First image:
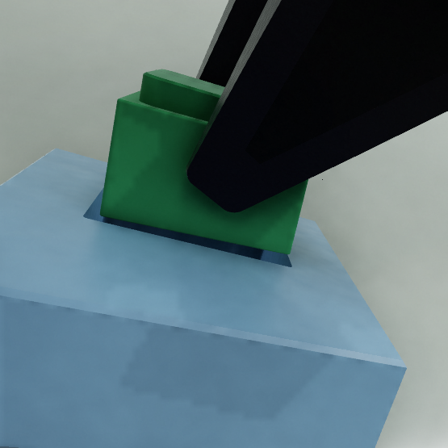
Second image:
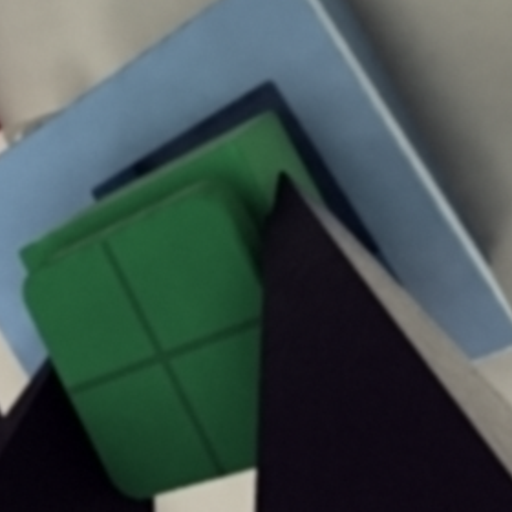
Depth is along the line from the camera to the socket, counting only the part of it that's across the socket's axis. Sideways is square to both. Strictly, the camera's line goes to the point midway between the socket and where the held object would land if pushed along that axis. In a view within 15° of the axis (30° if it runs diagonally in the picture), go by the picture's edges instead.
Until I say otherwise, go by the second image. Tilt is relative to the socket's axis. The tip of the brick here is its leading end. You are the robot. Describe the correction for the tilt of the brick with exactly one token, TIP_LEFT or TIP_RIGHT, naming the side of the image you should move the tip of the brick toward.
TIP_LEFT

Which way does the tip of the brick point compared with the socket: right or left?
Right

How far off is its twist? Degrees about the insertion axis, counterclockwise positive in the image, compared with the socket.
-3.1

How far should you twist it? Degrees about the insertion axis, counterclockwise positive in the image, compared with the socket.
+3.1

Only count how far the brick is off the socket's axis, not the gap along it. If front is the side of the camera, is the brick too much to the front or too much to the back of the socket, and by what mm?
Too much to the back, 1.7 mm.

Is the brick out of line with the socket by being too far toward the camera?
No
